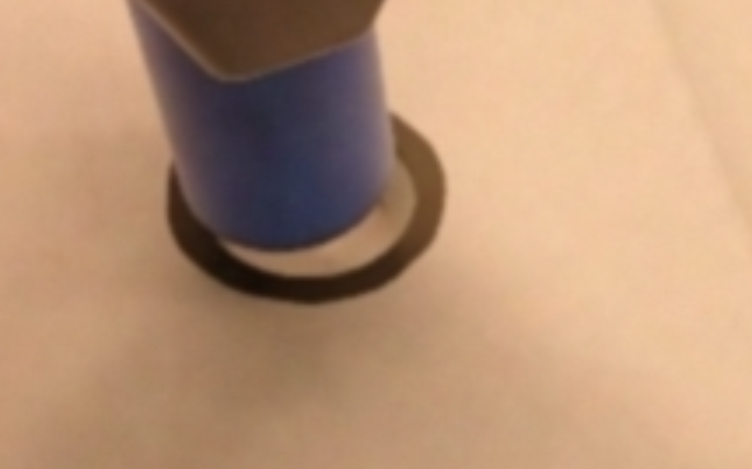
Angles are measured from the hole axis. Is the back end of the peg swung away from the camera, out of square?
No
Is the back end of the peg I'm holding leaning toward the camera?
Yes.
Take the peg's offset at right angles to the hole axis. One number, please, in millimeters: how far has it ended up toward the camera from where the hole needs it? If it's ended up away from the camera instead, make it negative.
+3 mm
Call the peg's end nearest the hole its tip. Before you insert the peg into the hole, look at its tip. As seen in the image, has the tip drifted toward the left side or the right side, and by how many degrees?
The right side, 8 degrees
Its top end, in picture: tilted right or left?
left
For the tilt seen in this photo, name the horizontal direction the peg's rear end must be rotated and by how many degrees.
Right, 8°
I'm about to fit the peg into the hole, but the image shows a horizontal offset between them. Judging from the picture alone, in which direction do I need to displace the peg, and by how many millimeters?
Right, 1 mm.
